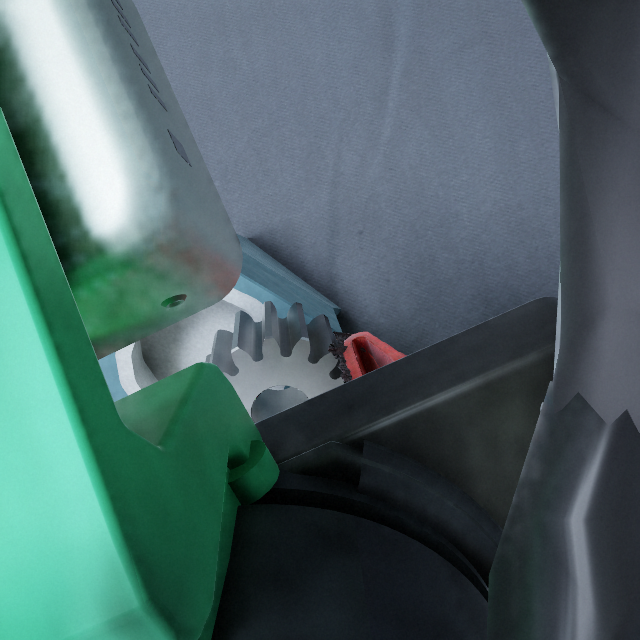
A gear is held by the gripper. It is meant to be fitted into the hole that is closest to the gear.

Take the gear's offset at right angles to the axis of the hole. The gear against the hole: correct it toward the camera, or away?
away
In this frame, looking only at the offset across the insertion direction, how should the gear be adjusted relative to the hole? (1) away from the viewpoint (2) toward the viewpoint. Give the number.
1
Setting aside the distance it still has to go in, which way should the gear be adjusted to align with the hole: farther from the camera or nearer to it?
Farther
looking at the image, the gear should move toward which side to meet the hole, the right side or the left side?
the left side
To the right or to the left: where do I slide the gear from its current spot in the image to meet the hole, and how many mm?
To the left, 23 mm
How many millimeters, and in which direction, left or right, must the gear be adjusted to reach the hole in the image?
23 mm, left
